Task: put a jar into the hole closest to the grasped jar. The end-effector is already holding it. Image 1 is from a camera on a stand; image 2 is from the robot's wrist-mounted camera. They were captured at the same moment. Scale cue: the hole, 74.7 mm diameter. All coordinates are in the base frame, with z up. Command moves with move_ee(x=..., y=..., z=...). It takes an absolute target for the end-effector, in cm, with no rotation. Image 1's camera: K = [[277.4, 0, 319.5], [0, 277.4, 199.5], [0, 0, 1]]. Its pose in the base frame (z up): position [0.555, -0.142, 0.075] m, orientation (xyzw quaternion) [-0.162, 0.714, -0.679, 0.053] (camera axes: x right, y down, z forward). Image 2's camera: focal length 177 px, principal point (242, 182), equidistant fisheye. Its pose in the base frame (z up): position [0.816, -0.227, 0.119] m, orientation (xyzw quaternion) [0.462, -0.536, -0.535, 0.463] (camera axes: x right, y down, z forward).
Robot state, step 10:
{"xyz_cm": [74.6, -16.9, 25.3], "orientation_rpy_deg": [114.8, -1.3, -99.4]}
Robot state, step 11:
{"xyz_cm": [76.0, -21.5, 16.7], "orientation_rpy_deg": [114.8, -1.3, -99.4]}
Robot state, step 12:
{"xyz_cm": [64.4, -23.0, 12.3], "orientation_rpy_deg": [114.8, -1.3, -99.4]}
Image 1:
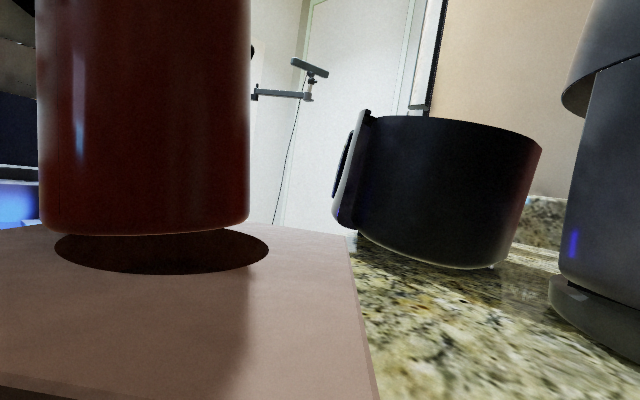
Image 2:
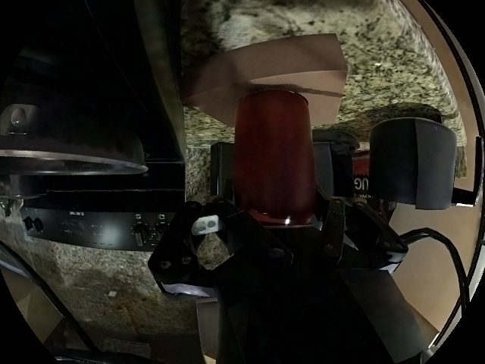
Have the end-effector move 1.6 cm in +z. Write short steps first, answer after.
Now at [64.4, -23.0, 12.3]
Move by [0.0, 0.0, 1.6]
x: 64.4 + 0.0 = 64.4
y: -23.0 + 0.0 = -23.0
z: 12.3 + 1.6 = 13.9
Final answer: move_ee(x=64.4, y=-23.0, z=13.9)
